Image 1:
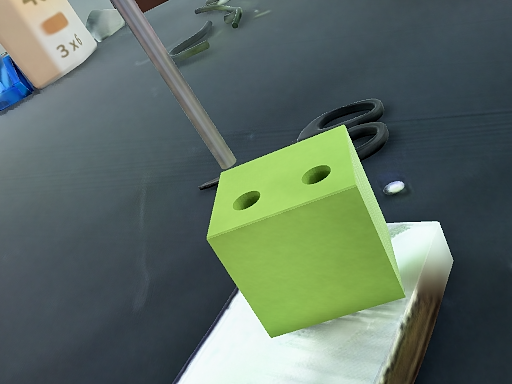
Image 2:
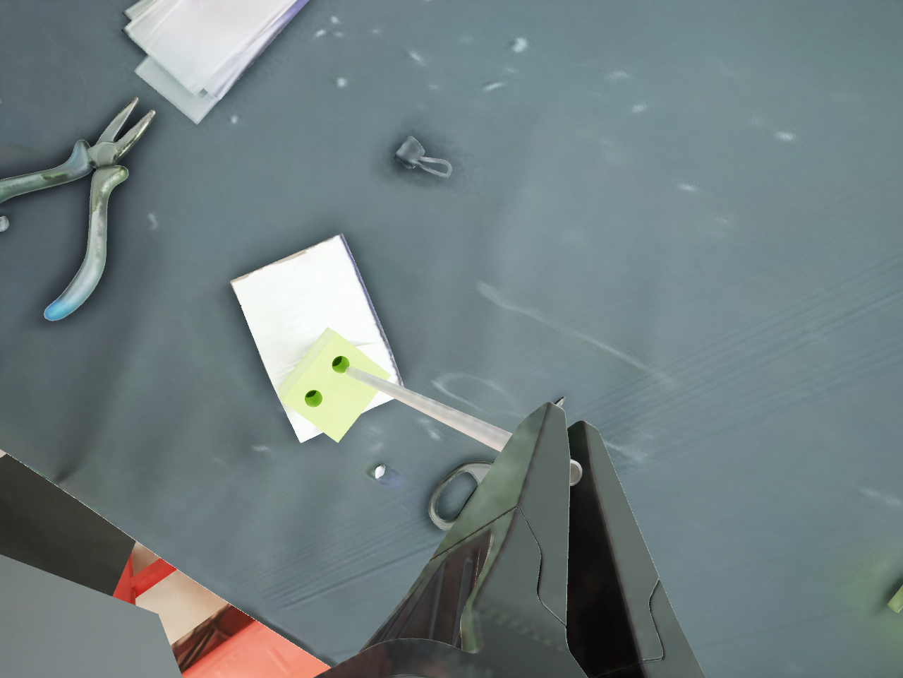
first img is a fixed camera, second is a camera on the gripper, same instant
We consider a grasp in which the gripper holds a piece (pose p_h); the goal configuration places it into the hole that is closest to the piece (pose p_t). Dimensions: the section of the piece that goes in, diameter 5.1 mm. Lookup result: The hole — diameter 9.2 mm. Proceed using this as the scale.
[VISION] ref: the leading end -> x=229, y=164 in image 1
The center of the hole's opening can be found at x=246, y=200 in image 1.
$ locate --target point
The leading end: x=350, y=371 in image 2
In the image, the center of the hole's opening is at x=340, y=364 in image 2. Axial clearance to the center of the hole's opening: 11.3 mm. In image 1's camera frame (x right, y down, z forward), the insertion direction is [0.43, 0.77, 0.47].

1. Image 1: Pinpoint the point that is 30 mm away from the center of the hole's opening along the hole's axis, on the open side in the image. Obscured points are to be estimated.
x=197, y=115

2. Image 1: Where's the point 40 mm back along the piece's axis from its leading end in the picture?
x=151, y=44

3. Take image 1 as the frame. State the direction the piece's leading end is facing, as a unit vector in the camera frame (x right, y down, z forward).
[0.48, 0.76, 0.44]

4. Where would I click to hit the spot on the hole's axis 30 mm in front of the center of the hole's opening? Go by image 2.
x=348, y=371

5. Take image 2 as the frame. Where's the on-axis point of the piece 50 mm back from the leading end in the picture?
x=370, y=380

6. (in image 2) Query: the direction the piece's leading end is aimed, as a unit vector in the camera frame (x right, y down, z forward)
[-0.32, -0.04, 0.95]

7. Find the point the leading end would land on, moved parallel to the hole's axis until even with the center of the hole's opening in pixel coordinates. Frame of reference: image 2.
x=347, y=368

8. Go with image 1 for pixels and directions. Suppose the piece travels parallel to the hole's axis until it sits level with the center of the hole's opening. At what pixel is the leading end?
x=246, y=193

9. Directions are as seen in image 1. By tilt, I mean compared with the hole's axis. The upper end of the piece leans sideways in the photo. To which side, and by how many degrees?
Left, 3°

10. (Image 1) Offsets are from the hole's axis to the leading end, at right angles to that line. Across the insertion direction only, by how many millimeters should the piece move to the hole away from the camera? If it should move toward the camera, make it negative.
-3.8 mm

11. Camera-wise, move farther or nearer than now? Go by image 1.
Nearer
